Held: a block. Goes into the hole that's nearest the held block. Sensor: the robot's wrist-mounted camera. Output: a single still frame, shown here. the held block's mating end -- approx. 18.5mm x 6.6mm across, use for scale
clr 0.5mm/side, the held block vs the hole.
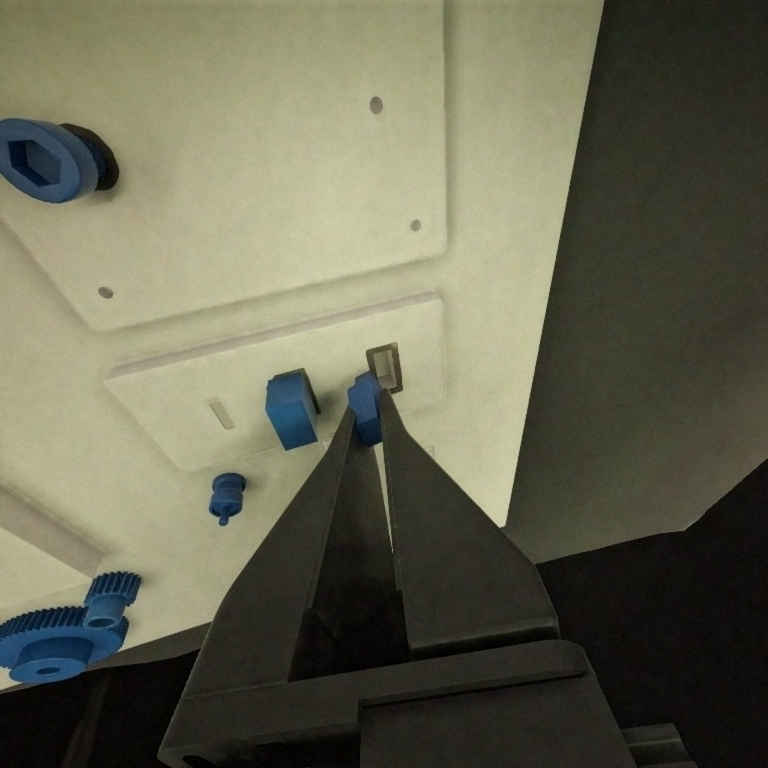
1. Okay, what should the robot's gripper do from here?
Swing the block's back end 11 degrees to the right and 12 degrees further from the camera, pivoting on its leading end. Turn it 20 degrees clockwise, as seen from its back end. Move the block 7 mm to the right and 3 mm nearer to the camera. Then push it straight in.

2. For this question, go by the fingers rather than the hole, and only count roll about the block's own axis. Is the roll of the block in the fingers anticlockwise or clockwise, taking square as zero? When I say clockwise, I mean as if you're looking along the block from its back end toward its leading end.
Anticlockwise

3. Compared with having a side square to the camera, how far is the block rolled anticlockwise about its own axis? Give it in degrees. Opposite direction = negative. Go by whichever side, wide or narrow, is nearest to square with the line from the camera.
33
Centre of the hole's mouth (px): [385, 371]
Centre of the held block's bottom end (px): [375, 391]
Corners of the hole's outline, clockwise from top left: [372, 353], [391, 349], [397, 388], [380, 392]
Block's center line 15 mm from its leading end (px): [373, 413]
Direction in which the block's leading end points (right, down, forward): [0.01, -0.49, 0.87]
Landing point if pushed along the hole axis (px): [372, 383]
